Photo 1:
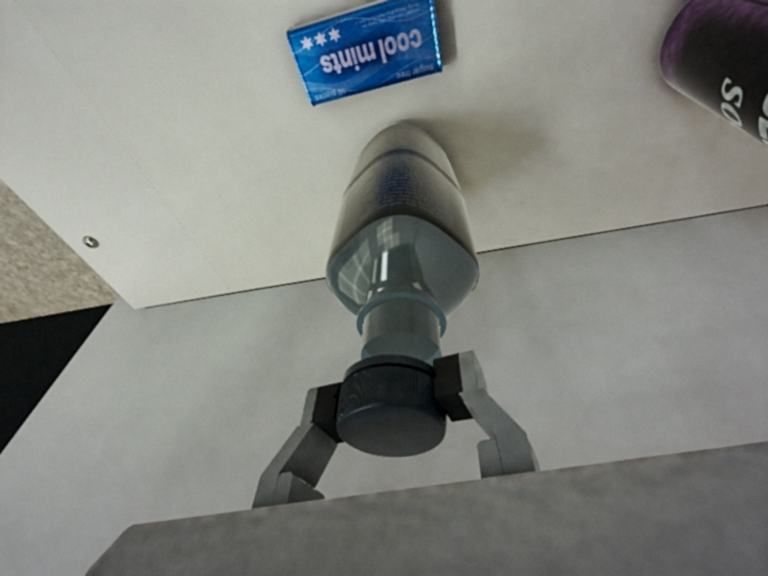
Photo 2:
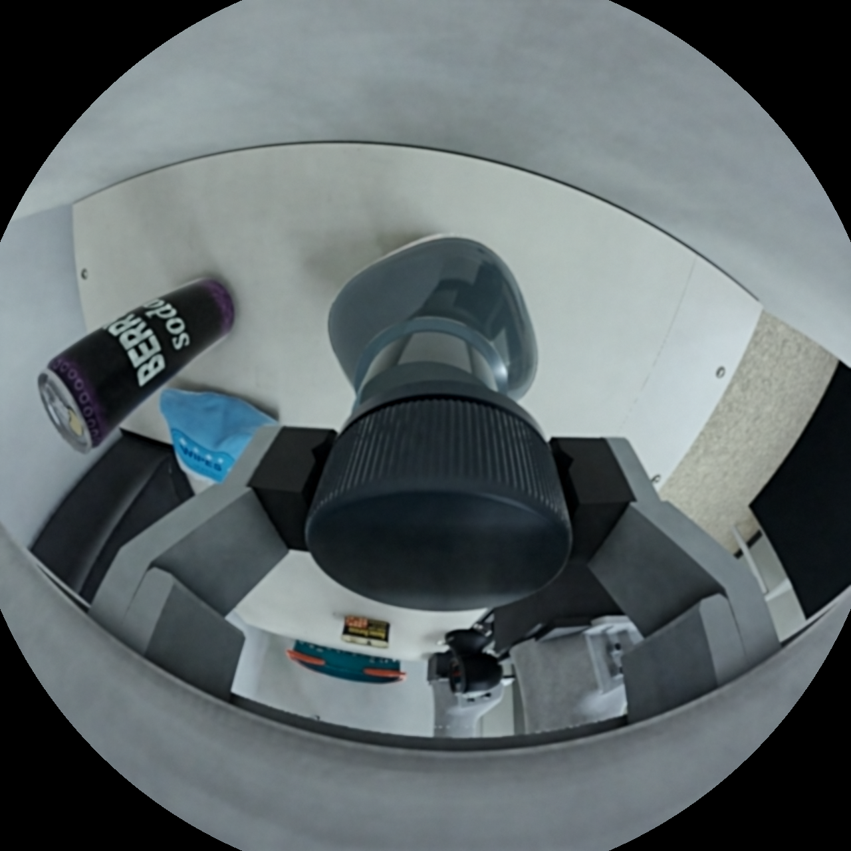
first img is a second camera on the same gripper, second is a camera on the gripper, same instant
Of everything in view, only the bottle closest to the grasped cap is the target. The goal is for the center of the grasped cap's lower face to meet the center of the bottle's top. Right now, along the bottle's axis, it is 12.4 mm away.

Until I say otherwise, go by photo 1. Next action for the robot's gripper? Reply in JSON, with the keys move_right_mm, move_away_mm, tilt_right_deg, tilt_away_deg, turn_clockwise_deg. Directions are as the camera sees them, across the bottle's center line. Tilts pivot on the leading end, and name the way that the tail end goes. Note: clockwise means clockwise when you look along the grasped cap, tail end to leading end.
{"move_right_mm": 3.1, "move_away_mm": -1.3, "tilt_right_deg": 1, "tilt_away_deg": 2, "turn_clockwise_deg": 0}
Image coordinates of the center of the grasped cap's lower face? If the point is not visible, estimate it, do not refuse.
[392, 386]
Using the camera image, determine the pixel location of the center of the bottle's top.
[401, 357]
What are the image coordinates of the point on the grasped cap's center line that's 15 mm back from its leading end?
[391, 423]
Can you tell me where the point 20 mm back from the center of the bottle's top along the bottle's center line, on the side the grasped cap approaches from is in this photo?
[400, 403]
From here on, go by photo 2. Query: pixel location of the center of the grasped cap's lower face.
[441, 476]
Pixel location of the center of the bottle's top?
[426, 433]
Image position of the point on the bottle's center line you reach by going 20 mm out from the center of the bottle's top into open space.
[419, 508]
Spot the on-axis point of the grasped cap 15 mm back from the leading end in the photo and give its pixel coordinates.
[438, 549]
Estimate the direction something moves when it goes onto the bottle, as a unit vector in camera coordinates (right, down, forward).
[0.06, -0.59, 0.81]
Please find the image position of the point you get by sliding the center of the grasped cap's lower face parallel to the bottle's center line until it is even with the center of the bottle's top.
[442, 433]
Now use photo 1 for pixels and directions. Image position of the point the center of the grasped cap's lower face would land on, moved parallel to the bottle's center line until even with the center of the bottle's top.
[393, 359]
